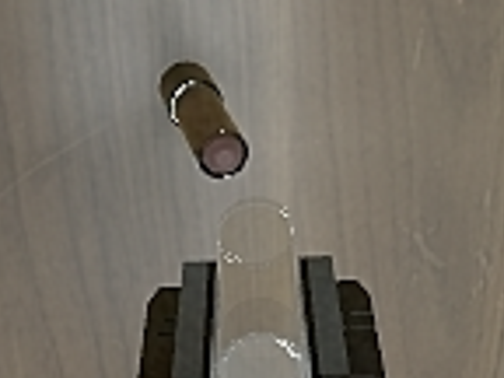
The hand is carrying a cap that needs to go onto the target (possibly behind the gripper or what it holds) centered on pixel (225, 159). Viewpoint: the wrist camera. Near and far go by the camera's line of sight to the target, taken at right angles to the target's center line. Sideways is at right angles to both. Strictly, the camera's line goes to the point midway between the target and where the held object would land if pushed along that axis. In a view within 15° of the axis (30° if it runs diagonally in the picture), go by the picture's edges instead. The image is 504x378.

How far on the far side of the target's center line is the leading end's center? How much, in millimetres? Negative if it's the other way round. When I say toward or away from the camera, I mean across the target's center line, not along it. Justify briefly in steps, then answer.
Leading end at (256, 230), target at (225, 159)
Gap along the axis ≈ 46.7 mm
Pushed straight on, it lands at (214, 151)
Its miss has a component of 12.4 px towards the camera
Scale that way ≈ 3.22 px/mm
Offset = 12.4 / 3.22 = 3.9 mm
=> -3.9

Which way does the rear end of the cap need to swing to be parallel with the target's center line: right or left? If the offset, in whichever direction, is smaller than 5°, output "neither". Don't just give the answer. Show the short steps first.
Leading end at (256, 230)
50 mm back along its center line: (261, 362)
If it were straight, that would be at (319, 350)
The difference has a component of 57.1 px left
At about 5.2 px/mm, that's 57.1 / 5.2 = 11.0 mm
Its rear end leans asin(11.0 / 50) = 13° that way, so its leading end points right
=> right

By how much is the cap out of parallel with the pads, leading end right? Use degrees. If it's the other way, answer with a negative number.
-1

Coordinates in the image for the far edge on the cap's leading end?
(271, 259)

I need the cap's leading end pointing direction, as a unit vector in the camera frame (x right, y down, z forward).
[0.01, -0.50, 0.86]

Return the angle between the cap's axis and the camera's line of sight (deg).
31°

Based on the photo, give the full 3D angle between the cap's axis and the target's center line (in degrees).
13°
